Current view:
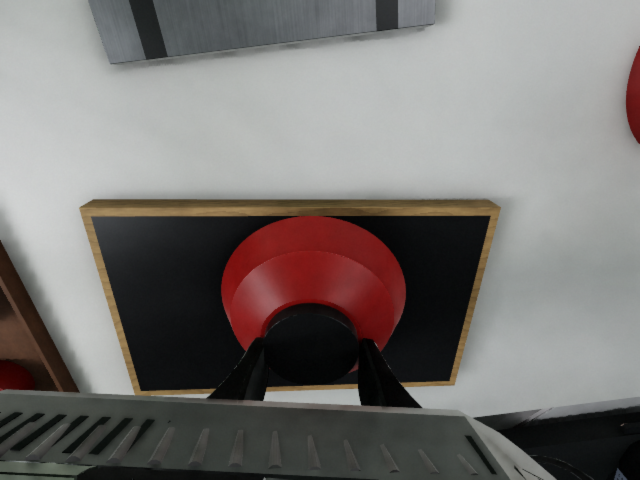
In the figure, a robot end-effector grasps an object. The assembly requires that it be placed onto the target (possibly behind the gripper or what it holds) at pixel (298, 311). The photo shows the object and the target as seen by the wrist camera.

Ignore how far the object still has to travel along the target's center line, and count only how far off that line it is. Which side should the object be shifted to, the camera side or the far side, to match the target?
The far side, 18 mm.
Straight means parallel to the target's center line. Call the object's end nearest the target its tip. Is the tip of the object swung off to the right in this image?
Yes.
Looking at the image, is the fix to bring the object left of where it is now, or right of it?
The fix is to bring it left.
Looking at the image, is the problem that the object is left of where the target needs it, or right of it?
It's right of it.
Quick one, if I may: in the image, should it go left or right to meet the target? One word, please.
left
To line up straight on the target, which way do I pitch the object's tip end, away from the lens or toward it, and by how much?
Away from the lens, 2.1°
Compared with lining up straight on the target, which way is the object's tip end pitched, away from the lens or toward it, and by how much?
Toward the lens, 2.1°
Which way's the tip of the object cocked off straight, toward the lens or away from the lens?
Toward
